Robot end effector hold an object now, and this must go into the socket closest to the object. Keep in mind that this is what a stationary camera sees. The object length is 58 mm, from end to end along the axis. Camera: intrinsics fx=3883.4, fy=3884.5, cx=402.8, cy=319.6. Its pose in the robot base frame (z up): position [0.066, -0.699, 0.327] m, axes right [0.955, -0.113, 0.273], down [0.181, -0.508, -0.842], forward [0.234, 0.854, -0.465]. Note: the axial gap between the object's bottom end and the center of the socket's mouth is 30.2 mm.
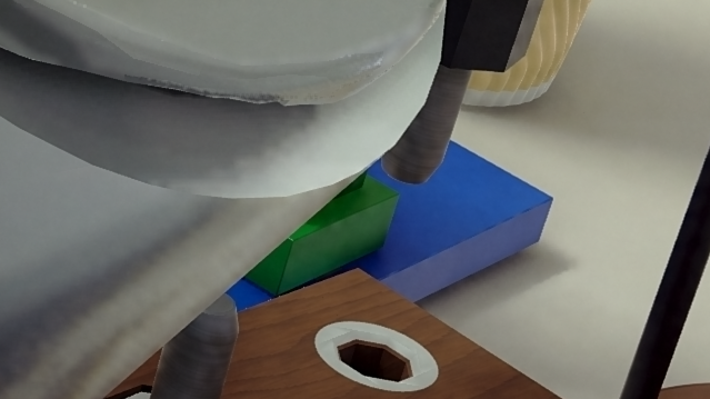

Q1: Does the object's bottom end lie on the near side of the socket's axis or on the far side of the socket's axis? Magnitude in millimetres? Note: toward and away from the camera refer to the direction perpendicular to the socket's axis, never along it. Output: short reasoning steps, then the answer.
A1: Lower end at (404, 173), socket at (376, 356)
Gap along the axis ≈ 30.2 mm
Pushed straight in, it lands at (351, 338)
Its miss has a component of 9.3 px to the far side
Scale that way ≈ 3.02 px/mm
Offset = 9.3 / 3.02 = 3.1 mm
So: 3.1 mm to the far side

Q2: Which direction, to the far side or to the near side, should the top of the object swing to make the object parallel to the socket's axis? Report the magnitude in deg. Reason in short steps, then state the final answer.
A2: Lower end at (404, 173)
20 mm back along its center line: (441, 59)
If it were straight, that would be at (440, 59)
The difference has a component of 0.5 px to the far side
At about 2.68 px/mm, that's 0.5 / 2.68 = 0.2 mm
Its top leans asin(0.2 / 20) = 1° that way, so its lower end points to the near side
So: 1° to the near side

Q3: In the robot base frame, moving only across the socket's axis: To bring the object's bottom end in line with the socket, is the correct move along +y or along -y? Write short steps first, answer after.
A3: Move right ≈ 4.6 mm, along [0.97, -0.26, 0.00]
Move to the far side ≈ -3.1 mm, along [0.26, 0.97, 0.00]
y: 4.6 × -0.26 + -3.1 × 0.97 = -4.2 mm
So: -y

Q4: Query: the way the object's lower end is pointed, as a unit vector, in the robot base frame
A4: [-0.01, -0.01, -1.00]

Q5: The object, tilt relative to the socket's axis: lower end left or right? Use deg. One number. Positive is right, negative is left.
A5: -1

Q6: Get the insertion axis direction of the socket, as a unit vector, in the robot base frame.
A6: [0.00, 0.00, -1.00]
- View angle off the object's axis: 65°
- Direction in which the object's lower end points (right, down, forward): [-0.28, 0.84, 0.46]
